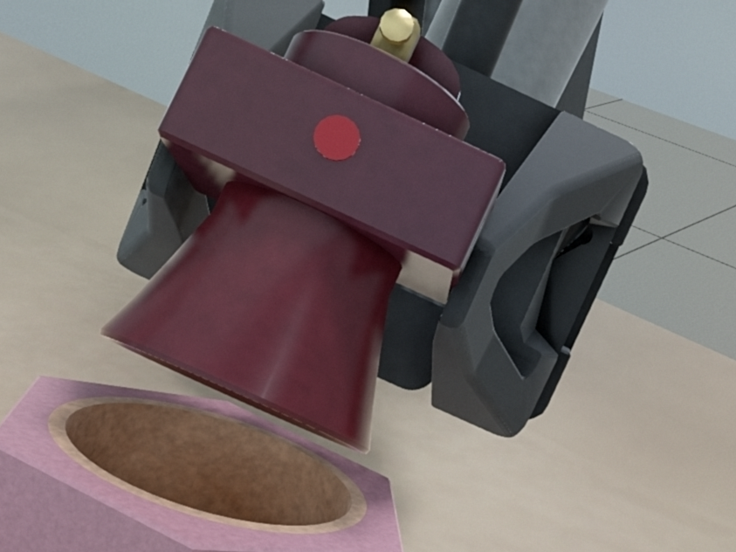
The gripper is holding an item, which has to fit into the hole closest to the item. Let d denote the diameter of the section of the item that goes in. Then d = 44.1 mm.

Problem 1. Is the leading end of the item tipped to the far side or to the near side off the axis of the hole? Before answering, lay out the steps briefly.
If it were straight, the item would be seen about 74° from end-on
It's seen about 91° from end-on
Its tail end leans 91 - 74 = 17° to the far side, so its leading end points to the near side
Answer: Near side
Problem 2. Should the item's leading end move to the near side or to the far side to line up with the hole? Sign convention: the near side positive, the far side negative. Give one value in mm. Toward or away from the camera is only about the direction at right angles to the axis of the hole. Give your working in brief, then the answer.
Leading end at (235, 396), hole at (213, 460)
Gap along the axis ≈ 11.0 mm
Pushed straight in, it lands at (214, 461)
Its miss has a component of 0.3 px to the near side
Scale that way ≈ 2.07 px/mm
Offset = 0.3 / 2.07 = 0.1 mm
Answer: -0.1
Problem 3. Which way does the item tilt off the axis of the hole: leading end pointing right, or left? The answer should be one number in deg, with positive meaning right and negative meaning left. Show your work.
Leading end at (235, 396)
50 mm back along its center line: (371, 108)
If it were straight, that would be at (337, 80)
The difference has a component of 41.8 px right
At about 6.76 px/mm, that's 41.8 / 6.76 = 6.2 mm
Its tail end leans asin(6.2 / 50) = 7° that way, so its leading end points left
Answer: -7
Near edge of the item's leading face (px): (242, 395)
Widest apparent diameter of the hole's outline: 297 px
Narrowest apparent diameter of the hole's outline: 94 px
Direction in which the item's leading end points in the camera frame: [-0.40, 0.91, -0.10]
